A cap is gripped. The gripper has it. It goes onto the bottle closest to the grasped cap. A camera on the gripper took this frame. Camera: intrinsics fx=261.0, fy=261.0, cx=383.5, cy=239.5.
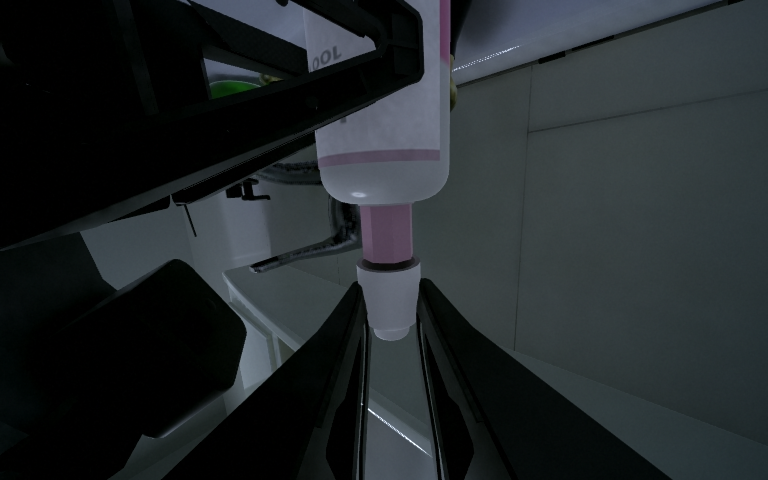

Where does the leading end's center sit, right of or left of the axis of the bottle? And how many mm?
0.3 mm left

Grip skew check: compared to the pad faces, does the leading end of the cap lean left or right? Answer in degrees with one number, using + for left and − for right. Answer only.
-0.1
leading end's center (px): (388, 260)
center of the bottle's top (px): (388, 256)
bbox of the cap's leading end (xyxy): [356, 251, 420, 272]
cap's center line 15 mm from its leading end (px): (390, 297)
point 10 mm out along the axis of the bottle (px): (390, 281)
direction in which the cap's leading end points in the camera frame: [-0.05, -0.97, -0.25]
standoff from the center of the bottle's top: 1.8 mm
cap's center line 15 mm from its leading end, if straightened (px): (390, 298)
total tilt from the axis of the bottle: 2.3 deg
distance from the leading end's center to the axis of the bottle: 0.3 mm
